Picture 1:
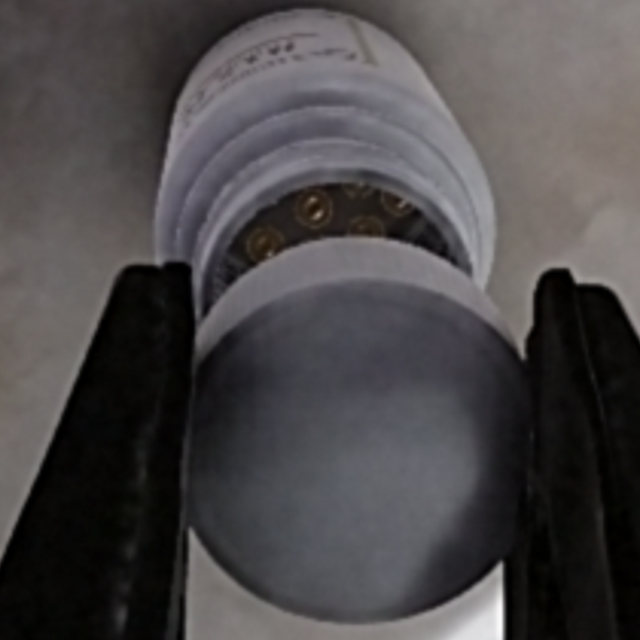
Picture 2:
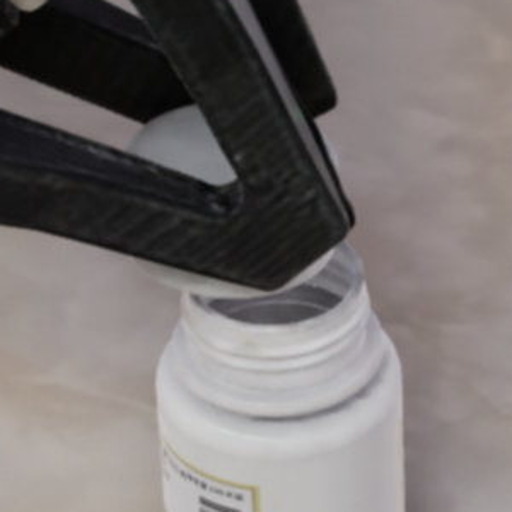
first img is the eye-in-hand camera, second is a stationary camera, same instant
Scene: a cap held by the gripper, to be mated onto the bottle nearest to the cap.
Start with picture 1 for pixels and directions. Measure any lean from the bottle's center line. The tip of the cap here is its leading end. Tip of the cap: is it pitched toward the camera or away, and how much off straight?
Away, 5°
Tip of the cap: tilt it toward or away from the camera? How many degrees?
Toward, 5°
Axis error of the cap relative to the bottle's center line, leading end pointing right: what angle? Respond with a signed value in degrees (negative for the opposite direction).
1
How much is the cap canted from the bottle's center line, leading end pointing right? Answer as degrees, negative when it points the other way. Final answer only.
1
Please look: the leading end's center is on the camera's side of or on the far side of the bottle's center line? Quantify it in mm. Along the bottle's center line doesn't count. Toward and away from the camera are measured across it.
far side, 6.0 mm
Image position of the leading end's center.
[353, 402]
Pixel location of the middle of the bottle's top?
[338, 304]
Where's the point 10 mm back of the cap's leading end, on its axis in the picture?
[359, 448]
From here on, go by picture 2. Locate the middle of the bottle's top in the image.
[274, 273]
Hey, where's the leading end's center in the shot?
[228, 236]
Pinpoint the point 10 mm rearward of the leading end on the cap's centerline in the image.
[230, 175]
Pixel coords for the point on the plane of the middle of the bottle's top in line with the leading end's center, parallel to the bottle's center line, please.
[231, 281]
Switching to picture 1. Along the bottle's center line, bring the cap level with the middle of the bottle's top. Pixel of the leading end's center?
[346, 366]
